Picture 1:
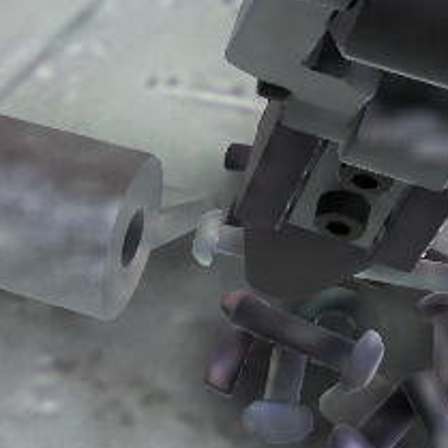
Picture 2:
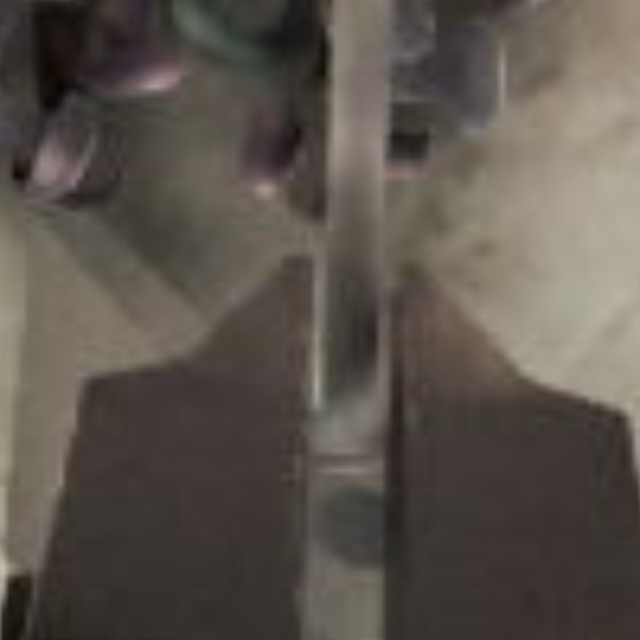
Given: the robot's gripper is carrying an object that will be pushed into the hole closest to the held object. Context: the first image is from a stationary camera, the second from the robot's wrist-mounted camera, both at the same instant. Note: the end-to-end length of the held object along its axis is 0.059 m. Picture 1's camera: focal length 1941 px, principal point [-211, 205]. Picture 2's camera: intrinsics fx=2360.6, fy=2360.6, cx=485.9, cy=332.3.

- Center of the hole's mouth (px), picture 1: [132, 238]
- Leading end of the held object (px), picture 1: [193, 234]
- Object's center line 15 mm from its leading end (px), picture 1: [311, 255]
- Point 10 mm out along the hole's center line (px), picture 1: [207, 258]
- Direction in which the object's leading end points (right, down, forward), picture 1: [-0.93, -0.17, 0.32]
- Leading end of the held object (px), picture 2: [344, 456]
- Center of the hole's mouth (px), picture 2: [365, 528]
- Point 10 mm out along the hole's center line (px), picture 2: [388, 431]
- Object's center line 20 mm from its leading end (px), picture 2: [352, 231]
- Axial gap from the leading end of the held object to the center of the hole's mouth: 7.2 mm
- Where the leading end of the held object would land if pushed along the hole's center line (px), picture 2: [328, 525]
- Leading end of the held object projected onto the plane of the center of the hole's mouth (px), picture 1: [140, 220]
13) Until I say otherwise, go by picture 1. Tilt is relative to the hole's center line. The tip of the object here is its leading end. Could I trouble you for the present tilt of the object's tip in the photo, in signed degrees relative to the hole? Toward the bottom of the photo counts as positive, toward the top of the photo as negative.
+6°
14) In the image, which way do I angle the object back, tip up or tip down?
Tip up
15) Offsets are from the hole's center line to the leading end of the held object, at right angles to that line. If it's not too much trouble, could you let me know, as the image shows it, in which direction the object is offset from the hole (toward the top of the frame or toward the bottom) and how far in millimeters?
Toward the top of the frame, 2.5 mm
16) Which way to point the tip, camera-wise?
Away from the camera.
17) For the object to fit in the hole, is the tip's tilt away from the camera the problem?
No
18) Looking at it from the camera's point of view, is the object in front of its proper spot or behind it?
behind
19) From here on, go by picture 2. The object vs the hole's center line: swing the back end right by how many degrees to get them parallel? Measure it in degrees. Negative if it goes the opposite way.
8
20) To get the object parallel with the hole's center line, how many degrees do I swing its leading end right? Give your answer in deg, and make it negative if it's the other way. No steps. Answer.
-8
